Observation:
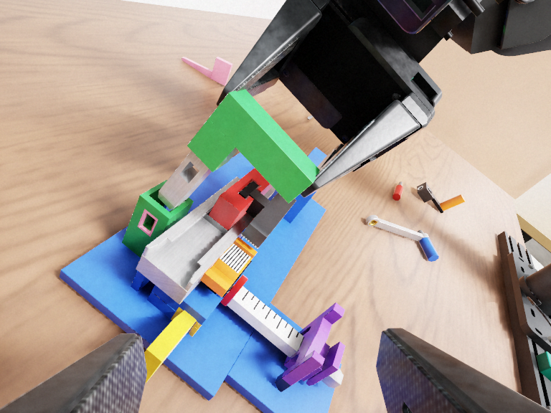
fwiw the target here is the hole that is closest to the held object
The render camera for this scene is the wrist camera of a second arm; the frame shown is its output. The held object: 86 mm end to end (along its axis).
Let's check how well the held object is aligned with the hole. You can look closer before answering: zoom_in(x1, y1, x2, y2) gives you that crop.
zoom_in(100, 130, 220, 250)
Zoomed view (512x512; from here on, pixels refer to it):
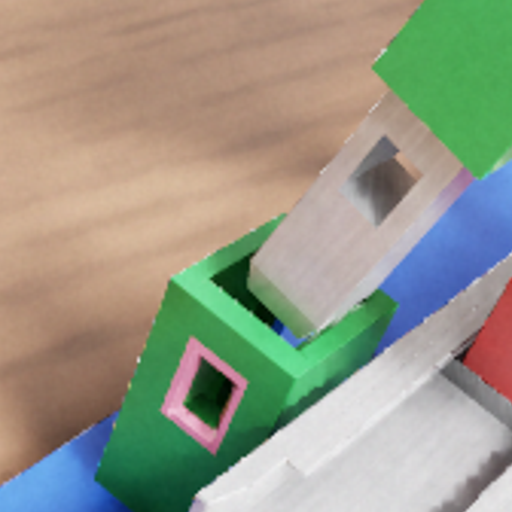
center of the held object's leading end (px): (293, 299)
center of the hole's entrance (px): (290, 290)
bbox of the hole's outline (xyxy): [212, 236, 364, 348]
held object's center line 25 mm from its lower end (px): (378, 199)
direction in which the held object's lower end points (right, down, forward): [-0.64, 0.55, 0.53]
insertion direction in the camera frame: [-0.49, 0.65, 0.58]
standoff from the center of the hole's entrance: 1.8 mm
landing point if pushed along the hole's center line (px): (290, 307)
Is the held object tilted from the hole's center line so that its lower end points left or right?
left
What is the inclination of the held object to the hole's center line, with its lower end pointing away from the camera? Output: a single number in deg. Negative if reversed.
1
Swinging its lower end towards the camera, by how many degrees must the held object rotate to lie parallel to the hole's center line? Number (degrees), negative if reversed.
1
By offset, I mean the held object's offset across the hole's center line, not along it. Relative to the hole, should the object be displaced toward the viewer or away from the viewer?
Away from the viewer
